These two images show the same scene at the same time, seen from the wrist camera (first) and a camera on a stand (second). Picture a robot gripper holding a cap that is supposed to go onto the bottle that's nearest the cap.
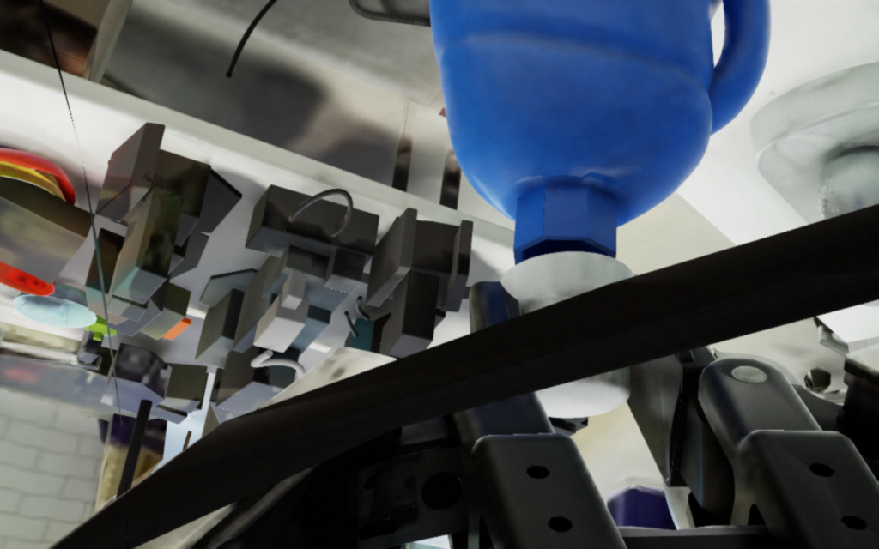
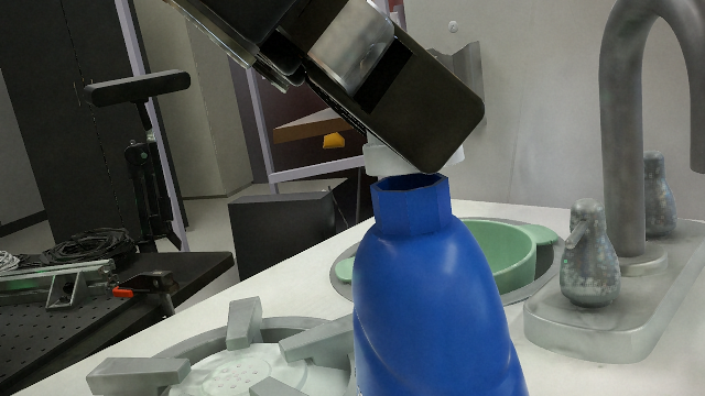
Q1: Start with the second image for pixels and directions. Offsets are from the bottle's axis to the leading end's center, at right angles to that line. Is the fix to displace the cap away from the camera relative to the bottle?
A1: No
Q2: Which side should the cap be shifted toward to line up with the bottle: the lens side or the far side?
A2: the lens side
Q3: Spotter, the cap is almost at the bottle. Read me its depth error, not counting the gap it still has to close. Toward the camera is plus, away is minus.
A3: -1.1 mm
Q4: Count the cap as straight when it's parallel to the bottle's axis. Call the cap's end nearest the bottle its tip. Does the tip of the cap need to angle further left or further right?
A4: Further left
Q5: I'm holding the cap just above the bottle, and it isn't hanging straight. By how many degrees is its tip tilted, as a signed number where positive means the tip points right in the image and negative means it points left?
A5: 2°
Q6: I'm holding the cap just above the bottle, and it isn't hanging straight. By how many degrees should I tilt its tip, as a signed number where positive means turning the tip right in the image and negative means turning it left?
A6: -2°
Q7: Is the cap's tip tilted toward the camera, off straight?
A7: Yes.
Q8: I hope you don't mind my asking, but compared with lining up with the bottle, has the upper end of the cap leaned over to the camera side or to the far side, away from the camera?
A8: Far side
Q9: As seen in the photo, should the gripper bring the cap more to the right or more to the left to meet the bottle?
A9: It should bring it more to the left.
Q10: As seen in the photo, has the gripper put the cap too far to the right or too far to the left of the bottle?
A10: It has put it too far to the right.
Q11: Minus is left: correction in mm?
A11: -2.1 mm
